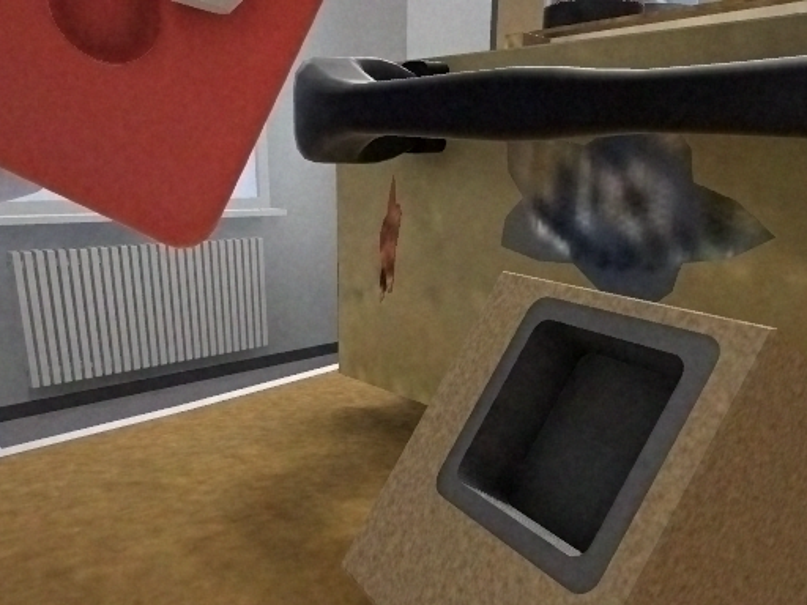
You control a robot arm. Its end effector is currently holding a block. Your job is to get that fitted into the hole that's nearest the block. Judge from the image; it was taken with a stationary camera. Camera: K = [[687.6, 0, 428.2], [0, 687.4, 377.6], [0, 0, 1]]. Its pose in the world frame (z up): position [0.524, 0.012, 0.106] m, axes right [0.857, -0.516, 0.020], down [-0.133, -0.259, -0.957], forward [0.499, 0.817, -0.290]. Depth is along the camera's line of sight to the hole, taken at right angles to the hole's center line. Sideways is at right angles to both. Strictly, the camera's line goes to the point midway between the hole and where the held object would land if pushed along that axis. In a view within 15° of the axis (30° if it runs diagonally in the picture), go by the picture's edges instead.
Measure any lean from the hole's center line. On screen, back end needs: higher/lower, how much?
Higher, 4.6°
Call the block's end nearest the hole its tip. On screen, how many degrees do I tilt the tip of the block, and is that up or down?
4.6°, down
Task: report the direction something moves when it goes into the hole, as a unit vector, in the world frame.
[0.84, 0.00, -0.55]
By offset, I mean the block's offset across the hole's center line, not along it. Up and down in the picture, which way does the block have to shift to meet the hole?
Down
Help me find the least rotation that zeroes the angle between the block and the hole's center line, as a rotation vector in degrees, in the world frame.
[0, 5, -1]
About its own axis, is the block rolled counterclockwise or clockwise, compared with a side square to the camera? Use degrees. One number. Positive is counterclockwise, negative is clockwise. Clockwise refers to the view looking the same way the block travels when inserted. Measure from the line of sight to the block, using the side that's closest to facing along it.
9.3
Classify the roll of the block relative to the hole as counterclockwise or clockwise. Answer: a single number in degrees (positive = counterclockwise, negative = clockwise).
-1.7
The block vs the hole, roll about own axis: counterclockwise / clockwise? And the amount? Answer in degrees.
1.7° clockwise
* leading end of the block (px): (231, 116)
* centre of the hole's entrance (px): (557, 424)
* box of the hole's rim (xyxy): [452, 316, 691, 563]
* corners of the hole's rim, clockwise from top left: (540, 316), (691, 358), (580, 563), (452, 476)
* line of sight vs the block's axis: 77.0°
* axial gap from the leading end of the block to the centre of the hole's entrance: 0.0736 m
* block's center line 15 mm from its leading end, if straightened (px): (107, 27)
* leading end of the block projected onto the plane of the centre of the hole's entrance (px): (587, 374)
